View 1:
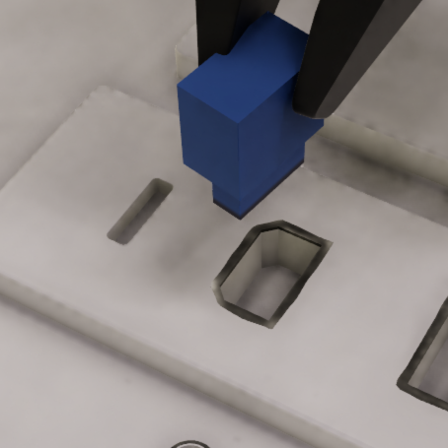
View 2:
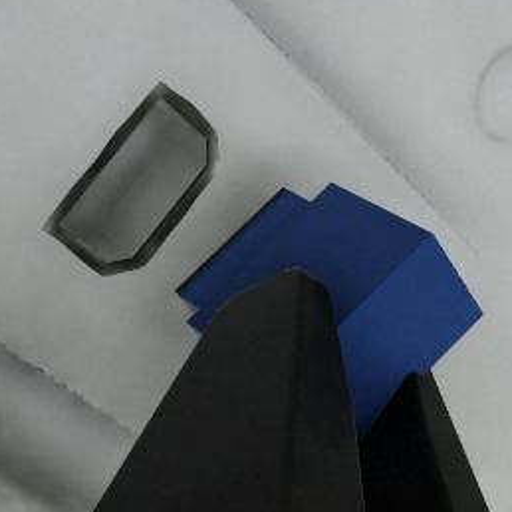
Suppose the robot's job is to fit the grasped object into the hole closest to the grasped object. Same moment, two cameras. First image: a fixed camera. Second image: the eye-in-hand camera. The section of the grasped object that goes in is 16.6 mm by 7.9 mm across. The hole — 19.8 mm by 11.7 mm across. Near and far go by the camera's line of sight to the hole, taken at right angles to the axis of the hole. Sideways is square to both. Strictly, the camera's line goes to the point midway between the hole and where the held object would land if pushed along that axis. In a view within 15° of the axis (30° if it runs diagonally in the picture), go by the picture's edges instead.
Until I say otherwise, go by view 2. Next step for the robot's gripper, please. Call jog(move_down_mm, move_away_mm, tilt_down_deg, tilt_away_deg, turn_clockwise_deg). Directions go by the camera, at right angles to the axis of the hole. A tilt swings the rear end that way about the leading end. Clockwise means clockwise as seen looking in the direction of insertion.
jog(0.0, -2.4, 1, 1, -10)

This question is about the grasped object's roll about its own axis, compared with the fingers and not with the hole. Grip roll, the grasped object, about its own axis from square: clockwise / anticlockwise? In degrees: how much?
14° clockwise
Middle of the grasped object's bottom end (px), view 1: [254, 178]
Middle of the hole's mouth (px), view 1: [268, 269]
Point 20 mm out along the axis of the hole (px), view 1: [267, 196]
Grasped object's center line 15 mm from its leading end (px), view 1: [253, 116]
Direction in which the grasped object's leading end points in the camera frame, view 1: [-0.01, 0.57, 0.82]
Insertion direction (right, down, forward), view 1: [0.00, 0.59, 0.81]
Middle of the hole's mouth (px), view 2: [141, 187]
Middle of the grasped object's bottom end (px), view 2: [247, 262]
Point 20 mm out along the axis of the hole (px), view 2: [219, 242]
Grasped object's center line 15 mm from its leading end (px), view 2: [320, 309]
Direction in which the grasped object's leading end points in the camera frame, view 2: [-0.51, -0.33, 0.79]
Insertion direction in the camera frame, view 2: [-0.51, -0.36, 0.78]
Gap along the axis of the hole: 23.2 mm
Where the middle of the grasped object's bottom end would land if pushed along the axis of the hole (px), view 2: [155, 196]
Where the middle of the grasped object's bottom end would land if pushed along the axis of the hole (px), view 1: [256, 265]
